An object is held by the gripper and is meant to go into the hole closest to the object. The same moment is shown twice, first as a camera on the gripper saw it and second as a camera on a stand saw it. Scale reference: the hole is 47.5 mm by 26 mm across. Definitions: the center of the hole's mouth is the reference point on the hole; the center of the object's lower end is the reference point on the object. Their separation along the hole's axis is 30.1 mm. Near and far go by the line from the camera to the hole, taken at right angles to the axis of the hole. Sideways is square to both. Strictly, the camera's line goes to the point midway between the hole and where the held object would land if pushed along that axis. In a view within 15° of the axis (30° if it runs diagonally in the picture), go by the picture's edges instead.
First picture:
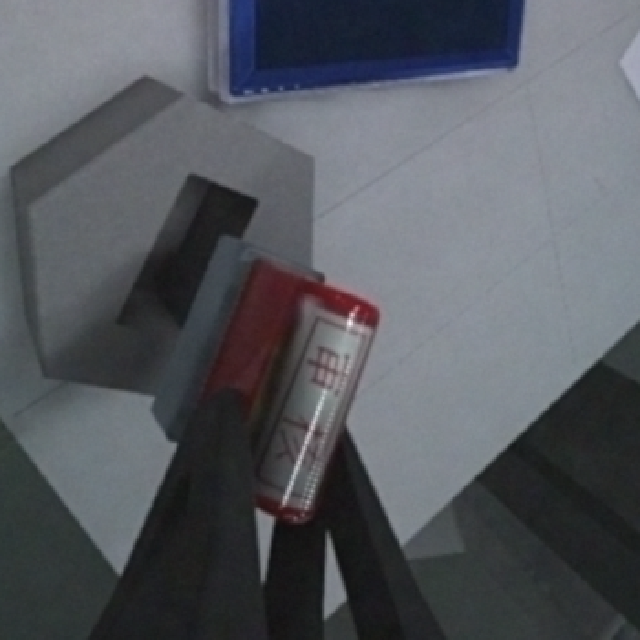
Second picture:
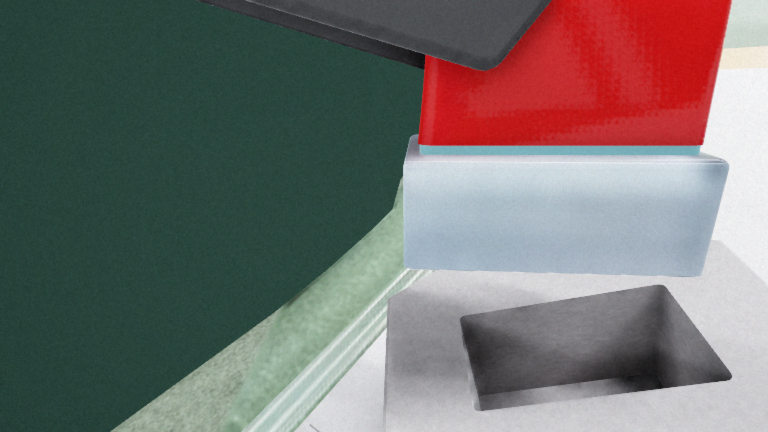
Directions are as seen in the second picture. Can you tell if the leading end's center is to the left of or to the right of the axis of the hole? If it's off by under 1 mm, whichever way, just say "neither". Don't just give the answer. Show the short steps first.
Leading end at (532, 243), hole at (575, 343)
Gap along the axis ≈ 30.1 mm
Pushed straight in, it lands at (544, 354)
Its miss has a component of 31.9 px left
Scale that way ≈ 5.01 px/mm
Offset = 31.9 / 5.01 = 6.4 mm
Answer: left

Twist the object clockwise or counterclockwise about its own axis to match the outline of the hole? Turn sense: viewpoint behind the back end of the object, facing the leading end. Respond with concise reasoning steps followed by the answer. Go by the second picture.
Across its leading end, its midline runs from (406, 240) to (665, 246)
Matched to the hole, that would run from (406, 242) to (663, 244)
So it's rolled about 2° clockwise
Answer: counterclockwise

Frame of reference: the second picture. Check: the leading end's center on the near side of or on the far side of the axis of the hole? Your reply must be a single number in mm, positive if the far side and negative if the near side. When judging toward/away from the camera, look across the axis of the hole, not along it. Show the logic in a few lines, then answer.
The second picture: leading end at (532, 243), hole at (575, 343)
The first picture: leading end at (227, 335), hole at (190, 259)
Let g be the gap along the axis, d the offset away from the second picture's camera, and s the offset to the right in the second picture
s ≈ -6.4 mm
In the second picture it looks 16.7 mm out along the axis: 0.64 g + 0.76 d + 0.04 s = 16.7
In the first picture it looks 20.3 mm out along the axis: 0.55 g - 0.82 d - 0.17 s = 20.3
Solving: g = 30.2 mm, d = -3.2 mm
Answer: -3.2

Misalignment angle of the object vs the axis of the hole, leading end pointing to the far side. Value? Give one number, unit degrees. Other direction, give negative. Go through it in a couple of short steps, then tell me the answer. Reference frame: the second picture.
If it were straight, the object would be seen about 52° from end-on
It's seen about 67° from end-on
Its back end leans 67 - 52 = 15° to the far side, so its leading end points to the near side
Answer: -15

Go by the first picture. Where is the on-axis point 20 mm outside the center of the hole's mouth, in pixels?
(217, 290)

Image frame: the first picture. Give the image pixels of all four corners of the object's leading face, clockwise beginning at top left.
(221, 233), (298, 266), (233, 438), (147, 412)

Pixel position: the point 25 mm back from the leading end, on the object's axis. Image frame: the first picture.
(264, 361)

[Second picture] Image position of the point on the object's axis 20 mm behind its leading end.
(544, 131)

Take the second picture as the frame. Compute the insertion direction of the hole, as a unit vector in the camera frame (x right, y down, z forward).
[0.26, 0.82, 0.51]

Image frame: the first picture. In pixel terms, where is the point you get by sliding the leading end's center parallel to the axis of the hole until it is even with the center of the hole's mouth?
(184, 282)
